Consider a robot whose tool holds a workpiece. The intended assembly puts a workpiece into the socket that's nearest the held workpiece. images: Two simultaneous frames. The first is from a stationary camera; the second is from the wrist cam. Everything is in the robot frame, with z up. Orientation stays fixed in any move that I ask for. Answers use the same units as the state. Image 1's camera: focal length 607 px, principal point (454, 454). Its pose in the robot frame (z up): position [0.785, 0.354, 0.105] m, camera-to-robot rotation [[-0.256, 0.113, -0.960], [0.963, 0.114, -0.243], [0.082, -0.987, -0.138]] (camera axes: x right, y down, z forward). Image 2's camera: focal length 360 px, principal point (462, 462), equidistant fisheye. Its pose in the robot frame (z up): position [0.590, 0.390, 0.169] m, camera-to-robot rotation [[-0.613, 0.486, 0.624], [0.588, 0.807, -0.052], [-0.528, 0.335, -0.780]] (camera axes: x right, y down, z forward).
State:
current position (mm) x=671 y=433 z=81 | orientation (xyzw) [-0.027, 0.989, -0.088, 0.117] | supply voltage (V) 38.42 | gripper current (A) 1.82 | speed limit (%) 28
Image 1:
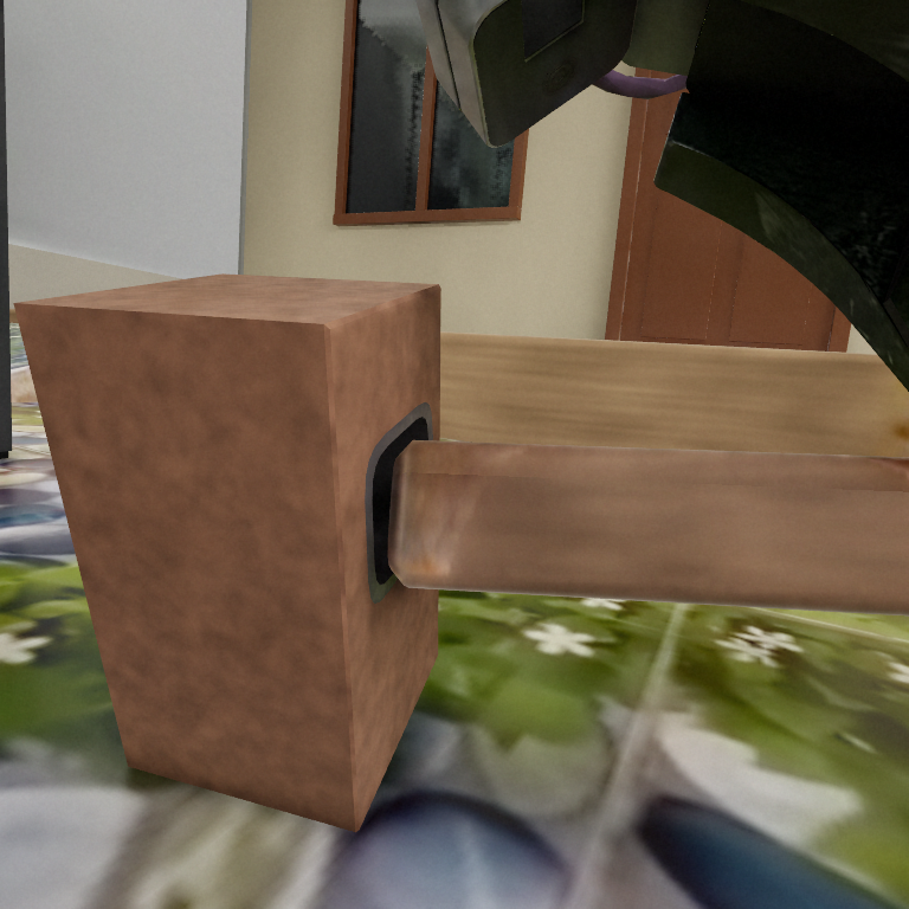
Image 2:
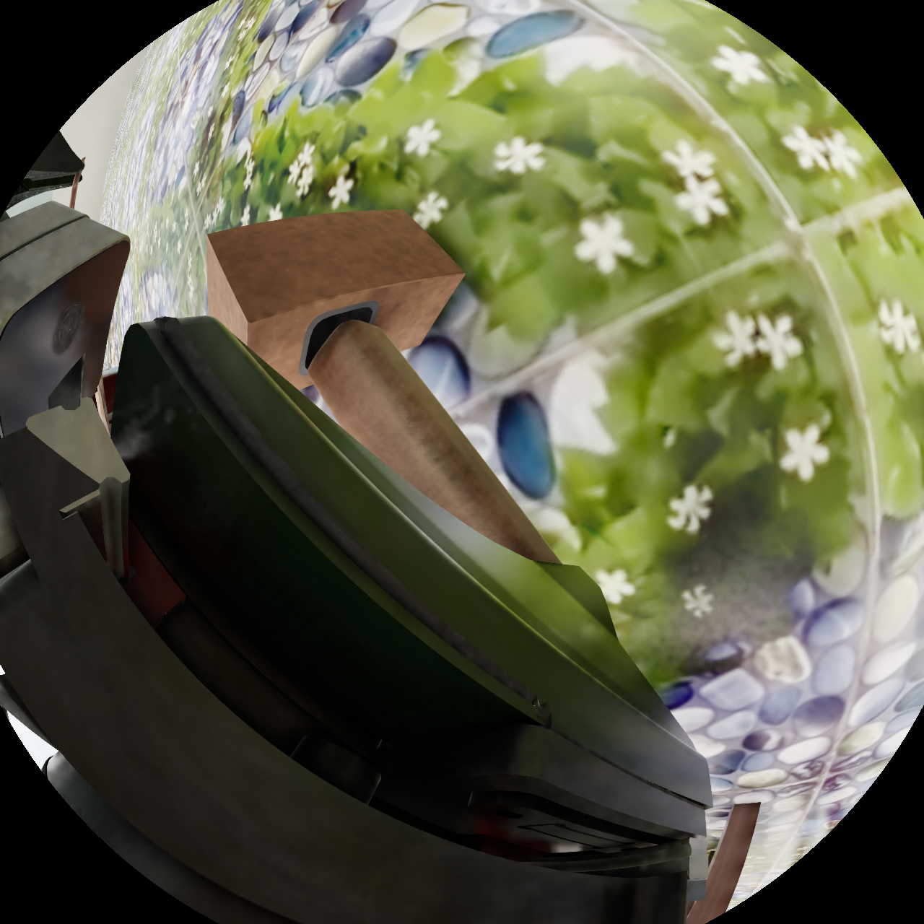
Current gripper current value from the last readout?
1.82 A
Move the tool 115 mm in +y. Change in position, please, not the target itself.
x=0 y=115 z=0
